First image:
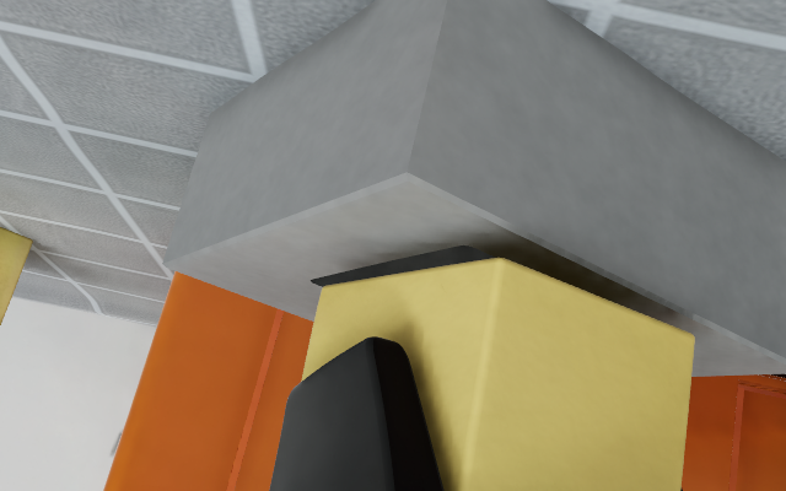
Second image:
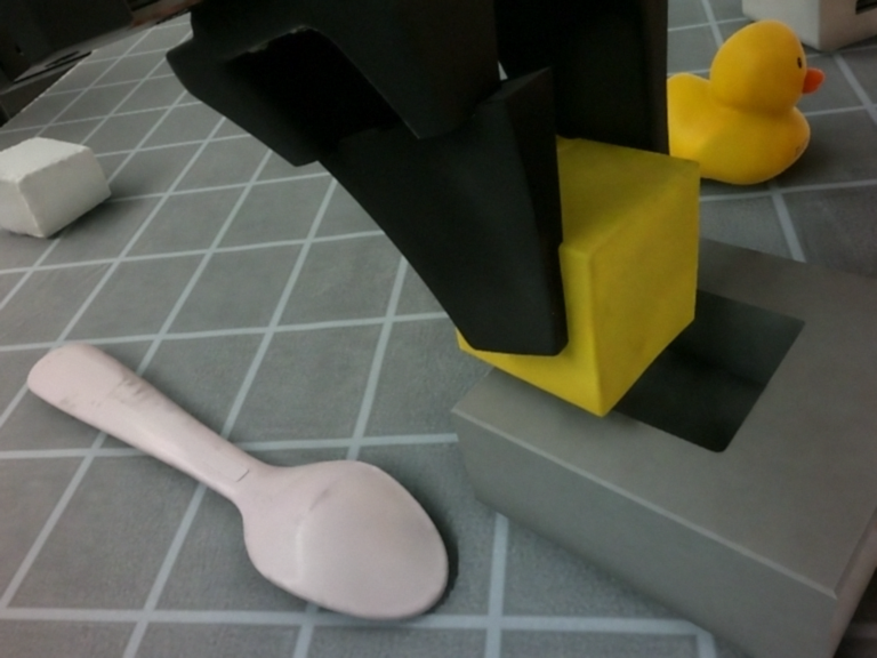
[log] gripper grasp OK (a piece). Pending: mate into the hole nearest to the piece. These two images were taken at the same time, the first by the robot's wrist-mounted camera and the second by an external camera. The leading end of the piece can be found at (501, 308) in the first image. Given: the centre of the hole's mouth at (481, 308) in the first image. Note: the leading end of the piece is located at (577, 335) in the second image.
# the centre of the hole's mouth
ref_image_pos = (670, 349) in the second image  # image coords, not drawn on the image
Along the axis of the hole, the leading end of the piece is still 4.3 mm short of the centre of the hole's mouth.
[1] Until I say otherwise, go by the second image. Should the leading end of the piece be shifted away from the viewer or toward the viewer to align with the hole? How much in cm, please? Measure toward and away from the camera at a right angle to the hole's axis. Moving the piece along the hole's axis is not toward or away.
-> toward, 0.12 cm
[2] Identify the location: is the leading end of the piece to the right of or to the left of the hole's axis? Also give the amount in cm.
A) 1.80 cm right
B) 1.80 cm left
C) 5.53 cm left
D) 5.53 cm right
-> B
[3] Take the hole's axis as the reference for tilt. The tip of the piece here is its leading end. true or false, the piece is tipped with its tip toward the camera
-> true
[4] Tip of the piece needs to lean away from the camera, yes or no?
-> Yes
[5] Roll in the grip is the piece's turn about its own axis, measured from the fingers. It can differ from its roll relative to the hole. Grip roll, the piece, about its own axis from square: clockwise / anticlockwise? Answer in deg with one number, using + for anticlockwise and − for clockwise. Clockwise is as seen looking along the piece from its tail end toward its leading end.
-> -6
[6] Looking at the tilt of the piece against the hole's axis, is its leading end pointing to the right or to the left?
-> left
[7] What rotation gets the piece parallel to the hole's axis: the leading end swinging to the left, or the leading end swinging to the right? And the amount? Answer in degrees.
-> right, 2 deg
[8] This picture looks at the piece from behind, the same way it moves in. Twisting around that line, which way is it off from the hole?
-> Clockwise.
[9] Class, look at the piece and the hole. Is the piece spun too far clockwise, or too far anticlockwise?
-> clockwise
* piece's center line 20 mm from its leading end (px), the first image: (479, 464)
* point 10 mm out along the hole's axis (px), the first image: (468, 373)
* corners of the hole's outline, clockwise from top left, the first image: (306, 280), (464, 242), (674, 340), (492, 353)
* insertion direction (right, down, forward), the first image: [0.22, -0.92, 0.31]
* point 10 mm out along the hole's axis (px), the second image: (669, 311)
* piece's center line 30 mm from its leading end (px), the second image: (569, 206)
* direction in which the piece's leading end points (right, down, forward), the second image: [0.16, 0.78, 0.60]
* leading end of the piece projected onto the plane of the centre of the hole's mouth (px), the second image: (579, 351)
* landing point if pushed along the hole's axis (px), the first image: (506, 277)
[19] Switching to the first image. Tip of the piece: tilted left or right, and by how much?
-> Left by 3°
